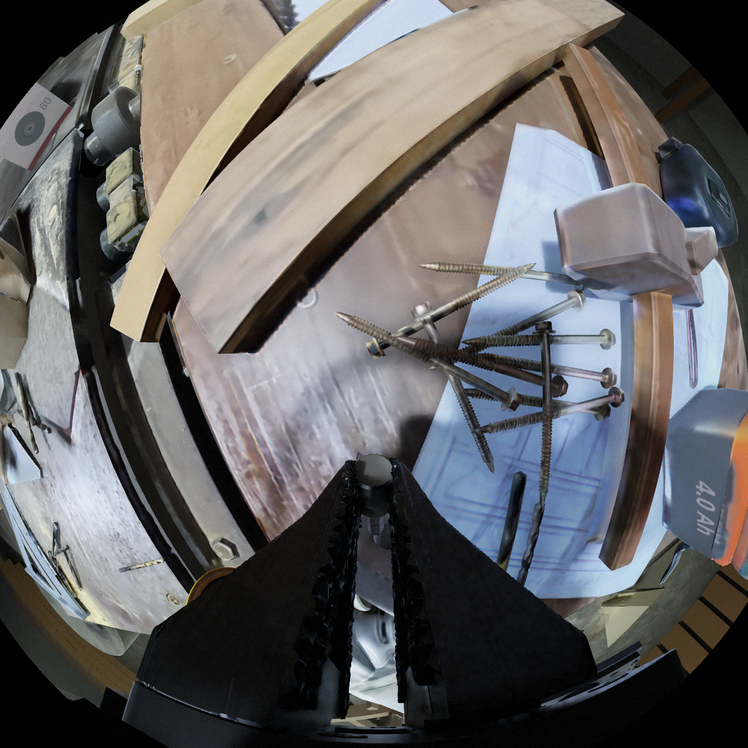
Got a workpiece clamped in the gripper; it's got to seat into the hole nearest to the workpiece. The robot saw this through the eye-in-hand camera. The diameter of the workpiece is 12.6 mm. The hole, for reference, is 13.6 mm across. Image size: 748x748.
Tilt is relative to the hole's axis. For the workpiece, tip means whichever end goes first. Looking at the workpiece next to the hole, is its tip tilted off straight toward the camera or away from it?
Its tip is tilted off away from the camera.
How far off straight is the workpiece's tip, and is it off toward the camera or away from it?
12°, away from the camera
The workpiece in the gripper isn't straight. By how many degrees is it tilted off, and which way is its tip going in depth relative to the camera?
12°, tip away from the camera
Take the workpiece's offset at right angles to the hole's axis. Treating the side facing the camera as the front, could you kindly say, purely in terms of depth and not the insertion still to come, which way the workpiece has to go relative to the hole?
Toward the front
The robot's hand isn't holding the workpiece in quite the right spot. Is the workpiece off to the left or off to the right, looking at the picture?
It's off to the left.
